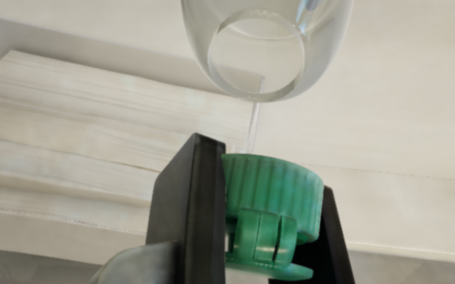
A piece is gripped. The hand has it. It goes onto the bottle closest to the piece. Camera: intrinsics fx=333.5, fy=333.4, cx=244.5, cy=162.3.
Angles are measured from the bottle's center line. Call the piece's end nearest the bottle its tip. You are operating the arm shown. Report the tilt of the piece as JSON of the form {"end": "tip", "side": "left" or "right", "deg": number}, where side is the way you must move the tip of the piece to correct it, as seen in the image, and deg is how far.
{"end": "tip", "side": "left", "deg": 2}
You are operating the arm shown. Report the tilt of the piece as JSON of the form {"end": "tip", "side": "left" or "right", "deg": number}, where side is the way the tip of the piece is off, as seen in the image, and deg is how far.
{"end": "tip", "side": "right", "deg": 2}
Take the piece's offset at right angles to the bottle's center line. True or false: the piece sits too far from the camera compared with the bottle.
True
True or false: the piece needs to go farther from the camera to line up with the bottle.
False
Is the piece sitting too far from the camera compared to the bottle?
Yes
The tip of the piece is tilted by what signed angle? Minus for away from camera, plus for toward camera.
+20°
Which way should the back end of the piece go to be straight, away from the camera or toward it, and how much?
Toward the camera, 20 degrees.
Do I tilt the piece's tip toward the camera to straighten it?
No.
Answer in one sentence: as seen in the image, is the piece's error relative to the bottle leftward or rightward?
Its error is rightward.
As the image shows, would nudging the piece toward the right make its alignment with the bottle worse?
Yes
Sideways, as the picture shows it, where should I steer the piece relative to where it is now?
Further left
